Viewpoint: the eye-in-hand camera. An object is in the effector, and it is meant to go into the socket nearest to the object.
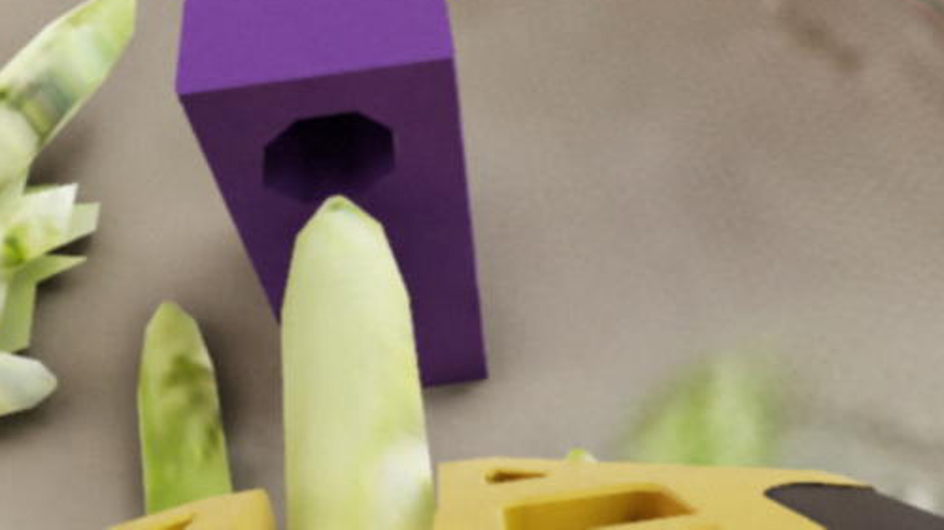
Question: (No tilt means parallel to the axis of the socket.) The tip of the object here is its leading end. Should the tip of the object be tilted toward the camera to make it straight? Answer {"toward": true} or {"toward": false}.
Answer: {"toward": false}
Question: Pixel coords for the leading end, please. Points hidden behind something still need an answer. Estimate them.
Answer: [335, 200]
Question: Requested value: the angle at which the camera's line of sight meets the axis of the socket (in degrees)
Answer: 46
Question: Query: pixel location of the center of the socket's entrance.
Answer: [329, 159]
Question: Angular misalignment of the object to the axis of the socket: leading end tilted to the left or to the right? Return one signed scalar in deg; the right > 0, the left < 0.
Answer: -2
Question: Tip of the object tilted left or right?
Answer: Left
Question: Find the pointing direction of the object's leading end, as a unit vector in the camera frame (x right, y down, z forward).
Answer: [-0.13, -0.86, 0.50]
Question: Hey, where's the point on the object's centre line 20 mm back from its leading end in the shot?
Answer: [348, 367]
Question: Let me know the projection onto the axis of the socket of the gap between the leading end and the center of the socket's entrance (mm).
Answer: 11.1
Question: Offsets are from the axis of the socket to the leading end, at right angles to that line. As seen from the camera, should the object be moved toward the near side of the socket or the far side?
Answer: far
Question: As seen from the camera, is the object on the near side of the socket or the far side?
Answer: near
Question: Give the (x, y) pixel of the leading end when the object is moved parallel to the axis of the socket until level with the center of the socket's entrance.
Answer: [332, 128]
